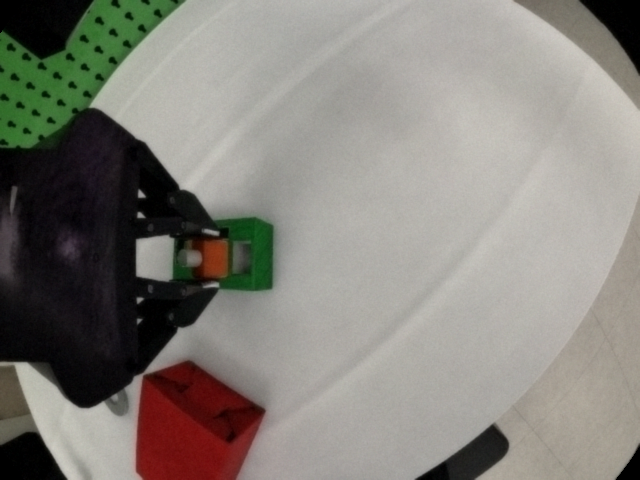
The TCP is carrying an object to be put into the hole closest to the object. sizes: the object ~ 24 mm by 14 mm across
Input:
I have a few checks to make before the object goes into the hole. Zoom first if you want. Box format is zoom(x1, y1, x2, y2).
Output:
zoom(160, 220, 280, 340)
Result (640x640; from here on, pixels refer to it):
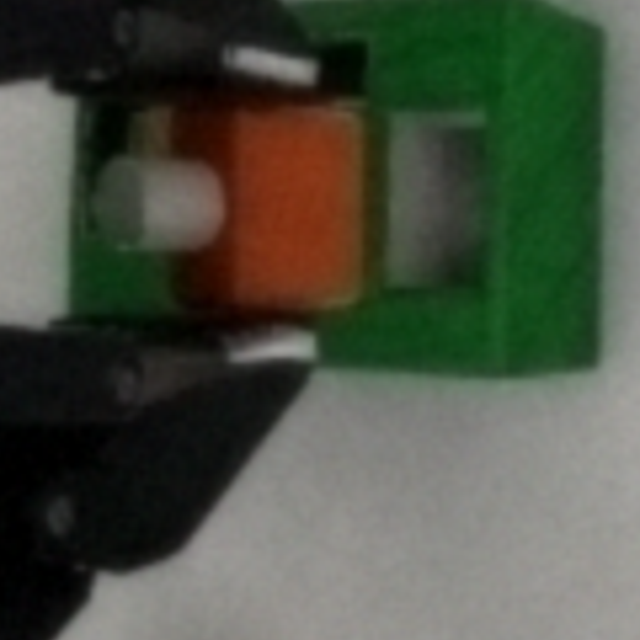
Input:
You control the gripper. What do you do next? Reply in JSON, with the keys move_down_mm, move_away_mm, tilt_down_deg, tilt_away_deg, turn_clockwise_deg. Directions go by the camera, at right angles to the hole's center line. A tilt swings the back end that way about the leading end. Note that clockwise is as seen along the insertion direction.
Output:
{"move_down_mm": -3.0, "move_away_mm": 0.5, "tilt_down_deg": -4, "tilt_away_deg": -6, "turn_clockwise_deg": -1}
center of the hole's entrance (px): x=433, y=200
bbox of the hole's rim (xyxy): [383, 107, 485, 293]
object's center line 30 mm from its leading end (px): x=158, y=204
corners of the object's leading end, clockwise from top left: x=295, y=119, x=370, y=117, x=369, y=300, x=294, y=295
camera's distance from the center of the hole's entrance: 20.6 cm
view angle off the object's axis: 41.4 deg
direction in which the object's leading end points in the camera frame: [0.34, 0.07, 0.94]
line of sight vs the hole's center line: 30.9 deg
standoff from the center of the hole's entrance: 2.62 cm
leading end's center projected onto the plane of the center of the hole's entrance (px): x=433, y=221
